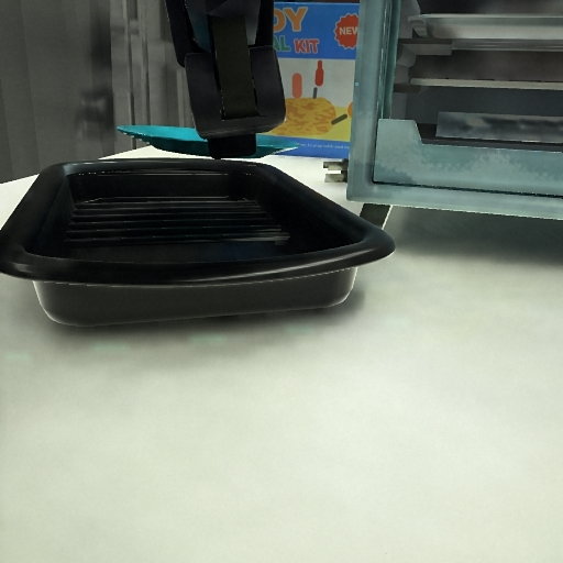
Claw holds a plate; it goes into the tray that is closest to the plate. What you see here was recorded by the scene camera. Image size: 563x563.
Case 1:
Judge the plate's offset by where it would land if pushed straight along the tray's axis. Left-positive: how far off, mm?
-14.9 mm
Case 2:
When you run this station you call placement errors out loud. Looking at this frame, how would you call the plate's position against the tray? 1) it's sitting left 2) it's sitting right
2
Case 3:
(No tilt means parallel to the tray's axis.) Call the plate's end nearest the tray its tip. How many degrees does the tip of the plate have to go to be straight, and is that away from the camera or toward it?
2°, away from the camera
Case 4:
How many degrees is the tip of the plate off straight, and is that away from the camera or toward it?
2°, toward the camera
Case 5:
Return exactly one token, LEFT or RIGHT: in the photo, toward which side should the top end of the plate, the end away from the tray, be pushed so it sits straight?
LEFT
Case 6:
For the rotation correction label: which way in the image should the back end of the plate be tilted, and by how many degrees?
Left, 4°
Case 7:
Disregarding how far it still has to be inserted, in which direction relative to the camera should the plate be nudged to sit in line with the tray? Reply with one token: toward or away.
toward
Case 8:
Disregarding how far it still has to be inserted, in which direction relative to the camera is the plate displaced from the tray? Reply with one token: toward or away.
away
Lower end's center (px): (209, 151)
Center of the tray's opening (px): (182, 192)
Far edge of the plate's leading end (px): (208, 146)
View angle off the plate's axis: 85 degrees
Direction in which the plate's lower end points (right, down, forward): [-0.10, 0.95, 0.30]
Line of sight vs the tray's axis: 79 degrees
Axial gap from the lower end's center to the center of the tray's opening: 18.5 mm
